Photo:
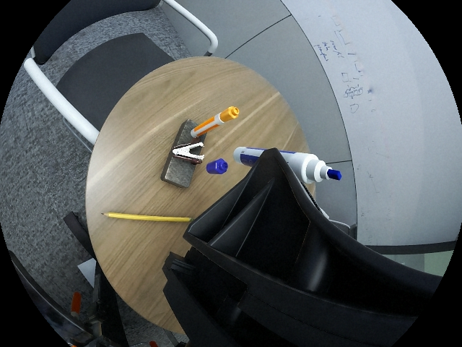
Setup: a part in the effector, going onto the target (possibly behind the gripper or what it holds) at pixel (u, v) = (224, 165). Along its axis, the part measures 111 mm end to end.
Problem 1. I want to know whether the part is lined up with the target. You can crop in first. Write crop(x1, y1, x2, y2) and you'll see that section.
crop(190, 110, 290, 210)
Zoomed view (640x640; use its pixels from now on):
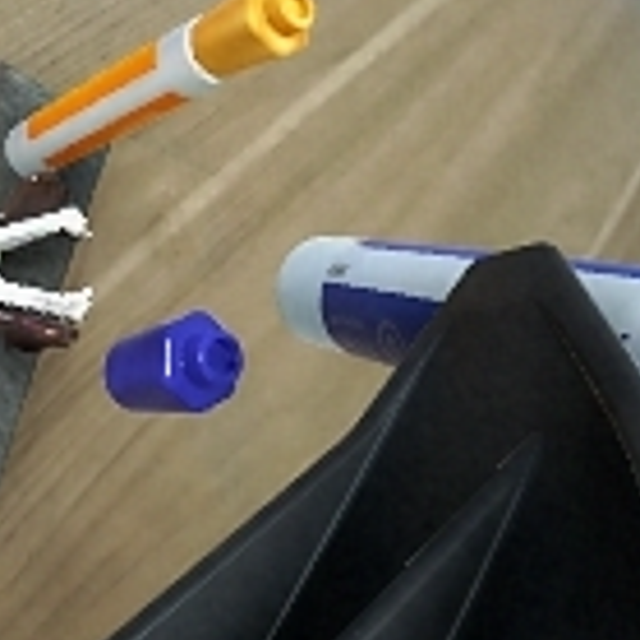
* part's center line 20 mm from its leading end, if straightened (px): (416, 268)
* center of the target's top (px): (222, 357)
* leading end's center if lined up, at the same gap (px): (339, 334)
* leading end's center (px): (323, 290)

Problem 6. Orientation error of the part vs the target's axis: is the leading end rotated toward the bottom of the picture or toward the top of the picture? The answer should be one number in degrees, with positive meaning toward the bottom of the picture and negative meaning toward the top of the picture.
-11

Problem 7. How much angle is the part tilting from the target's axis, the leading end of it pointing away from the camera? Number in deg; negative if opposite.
20
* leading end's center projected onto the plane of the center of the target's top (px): (207, 318)
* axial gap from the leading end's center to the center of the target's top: 3.05 cm
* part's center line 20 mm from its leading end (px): (385, 302)
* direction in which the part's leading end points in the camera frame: [-0.40, -0.18, 0.90]
